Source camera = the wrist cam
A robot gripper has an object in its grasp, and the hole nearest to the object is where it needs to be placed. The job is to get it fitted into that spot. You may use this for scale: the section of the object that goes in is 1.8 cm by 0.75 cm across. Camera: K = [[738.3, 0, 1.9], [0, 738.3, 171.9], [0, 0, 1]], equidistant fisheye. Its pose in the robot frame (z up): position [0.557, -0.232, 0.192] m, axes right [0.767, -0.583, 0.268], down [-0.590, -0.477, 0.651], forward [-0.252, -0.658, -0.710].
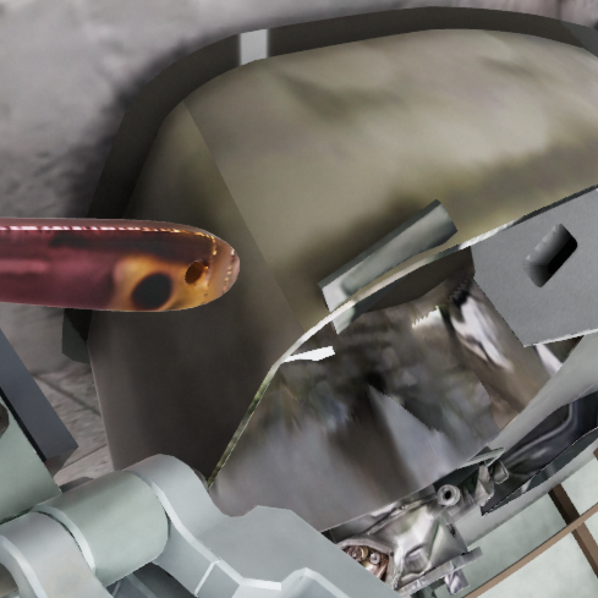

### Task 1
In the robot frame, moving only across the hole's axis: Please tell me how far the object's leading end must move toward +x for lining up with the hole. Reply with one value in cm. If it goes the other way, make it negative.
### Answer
1.40

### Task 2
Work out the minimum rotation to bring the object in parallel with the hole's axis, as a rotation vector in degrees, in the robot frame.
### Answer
[-1, 0, -1]

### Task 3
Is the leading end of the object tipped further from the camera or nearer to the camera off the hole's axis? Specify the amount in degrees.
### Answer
0°

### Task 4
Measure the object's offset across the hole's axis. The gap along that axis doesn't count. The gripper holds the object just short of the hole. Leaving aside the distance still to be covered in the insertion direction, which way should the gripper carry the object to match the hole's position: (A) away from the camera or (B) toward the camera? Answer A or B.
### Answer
B

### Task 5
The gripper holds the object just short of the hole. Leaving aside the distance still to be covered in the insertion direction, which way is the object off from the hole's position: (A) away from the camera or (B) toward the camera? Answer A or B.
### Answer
A

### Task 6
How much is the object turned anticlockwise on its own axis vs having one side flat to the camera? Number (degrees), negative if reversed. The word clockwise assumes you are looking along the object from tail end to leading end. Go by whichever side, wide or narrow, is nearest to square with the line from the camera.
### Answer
-23

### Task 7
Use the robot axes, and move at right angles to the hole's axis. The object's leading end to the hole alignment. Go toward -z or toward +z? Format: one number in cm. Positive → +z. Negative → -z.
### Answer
0.21

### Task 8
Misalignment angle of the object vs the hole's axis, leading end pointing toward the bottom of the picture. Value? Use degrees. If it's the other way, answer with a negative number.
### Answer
-1

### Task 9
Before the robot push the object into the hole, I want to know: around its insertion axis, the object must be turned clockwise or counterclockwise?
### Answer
Clockwise

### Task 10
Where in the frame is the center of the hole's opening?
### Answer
(549, 255)

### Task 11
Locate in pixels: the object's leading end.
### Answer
(230, 269)

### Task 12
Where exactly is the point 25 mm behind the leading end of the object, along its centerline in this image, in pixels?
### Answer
(142, 266)

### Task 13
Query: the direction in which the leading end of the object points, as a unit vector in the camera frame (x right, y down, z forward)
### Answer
[0.89, 0.10, 0.45]

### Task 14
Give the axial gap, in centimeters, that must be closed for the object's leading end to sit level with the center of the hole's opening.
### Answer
16.34 cm

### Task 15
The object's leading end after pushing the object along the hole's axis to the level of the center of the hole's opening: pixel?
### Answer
(519, 281)
